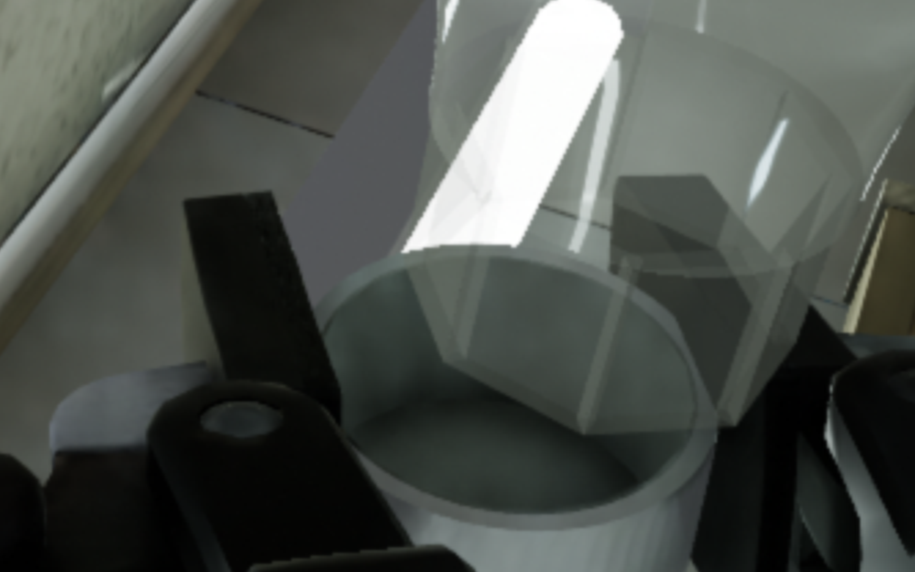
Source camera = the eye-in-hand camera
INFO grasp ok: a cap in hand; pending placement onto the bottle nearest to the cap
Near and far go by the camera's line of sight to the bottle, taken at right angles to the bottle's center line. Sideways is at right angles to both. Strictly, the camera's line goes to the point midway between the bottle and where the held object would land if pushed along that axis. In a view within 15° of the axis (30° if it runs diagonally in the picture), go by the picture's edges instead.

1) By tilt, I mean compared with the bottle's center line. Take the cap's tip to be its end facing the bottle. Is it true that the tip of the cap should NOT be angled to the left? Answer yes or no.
yes

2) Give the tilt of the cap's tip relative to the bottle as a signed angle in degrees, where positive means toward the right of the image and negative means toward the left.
-5°

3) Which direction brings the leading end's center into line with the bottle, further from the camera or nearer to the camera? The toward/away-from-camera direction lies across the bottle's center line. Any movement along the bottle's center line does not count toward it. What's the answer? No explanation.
nearer

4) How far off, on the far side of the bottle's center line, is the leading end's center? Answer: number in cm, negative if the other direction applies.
0.6

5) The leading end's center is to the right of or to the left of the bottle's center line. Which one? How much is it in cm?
left, 0.5 cm

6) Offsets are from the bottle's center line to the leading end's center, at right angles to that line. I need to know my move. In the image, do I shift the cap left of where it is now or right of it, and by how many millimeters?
Right of it, 5 mm
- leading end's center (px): (503, 375)
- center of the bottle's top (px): (595, 300)
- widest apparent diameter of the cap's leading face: 431 px
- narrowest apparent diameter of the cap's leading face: 284 px
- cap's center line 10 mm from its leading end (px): (489, 472)
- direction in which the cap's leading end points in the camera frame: [-0.03, -0.81, -0.59]
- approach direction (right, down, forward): [0.05, -0.80, -0.60]

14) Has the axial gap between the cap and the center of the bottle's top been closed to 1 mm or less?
no
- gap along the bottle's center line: 1.4 cm
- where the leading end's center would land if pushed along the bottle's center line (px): (541, 223)
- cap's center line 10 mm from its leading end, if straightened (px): (479, 470)
